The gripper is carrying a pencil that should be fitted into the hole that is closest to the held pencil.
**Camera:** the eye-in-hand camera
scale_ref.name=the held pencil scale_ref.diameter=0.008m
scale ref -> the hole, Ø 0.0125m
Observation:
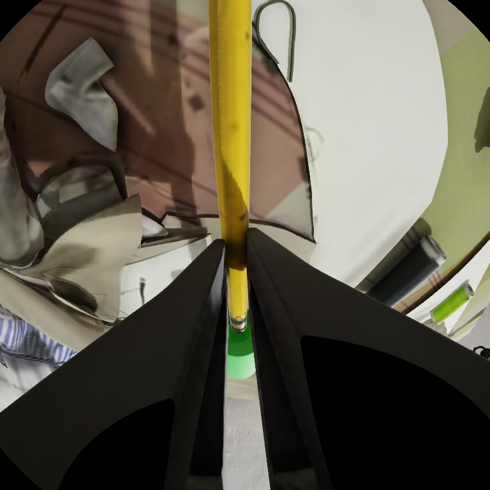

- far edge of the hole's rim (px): (238, 320)
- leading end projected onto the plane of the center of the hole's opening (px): (238, 328)
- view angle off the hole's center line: 23°
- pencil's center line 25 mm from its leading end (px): (237, 302)
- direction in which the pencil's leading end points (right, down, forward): [0.00, 0.71, 0.70]
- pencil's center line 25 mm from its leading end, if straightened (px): (238, 302)
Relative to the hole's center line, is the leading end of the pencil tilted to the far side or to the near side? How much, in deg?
0°
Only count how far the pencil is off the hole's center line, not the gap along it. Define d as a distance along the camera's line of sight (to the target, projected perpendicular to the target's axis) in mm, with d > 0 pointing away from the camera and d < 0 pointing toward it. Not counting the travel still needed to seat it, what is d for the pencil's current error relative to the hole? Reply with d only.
1.5
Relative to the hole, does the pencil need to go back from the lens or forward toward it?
Forward toward the lens, 1.5 mm.
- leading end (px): (238, 327)
